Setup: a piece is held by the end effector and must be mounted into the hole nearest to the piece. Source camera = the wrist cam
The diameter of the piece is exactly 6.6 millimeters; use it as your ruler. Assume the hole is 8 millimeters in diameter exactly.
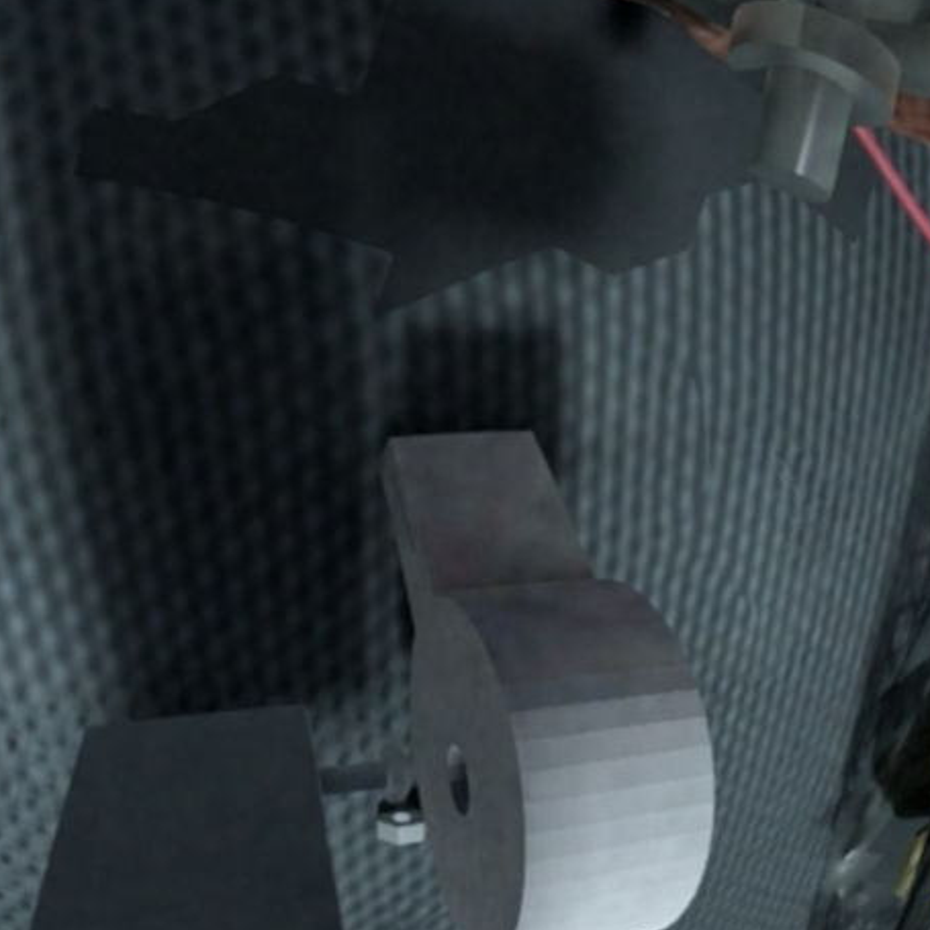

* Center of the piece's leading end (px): [409, 771]
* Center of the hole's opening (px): [458, 780]
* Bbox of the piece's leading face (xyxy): [402, 742, 416, 799]
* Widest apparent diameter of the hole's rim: 73 px
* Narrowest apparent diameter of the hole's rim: 19 px
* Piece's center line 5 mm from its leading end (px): [365, 776]
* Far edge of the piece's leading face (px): [403, 772]
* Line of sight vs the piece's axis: 78°
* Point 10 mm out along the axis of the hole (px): [369, 793]
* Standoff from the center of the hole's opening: 5 mm
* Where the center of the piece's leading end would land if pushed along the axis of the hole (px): [448, 765]
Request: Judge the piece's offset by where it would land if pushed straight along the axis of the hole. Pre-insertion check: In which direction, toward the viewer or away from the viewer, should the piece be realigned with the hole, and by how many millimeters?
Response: Toward the viewer, 3 mm
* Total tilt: 1°
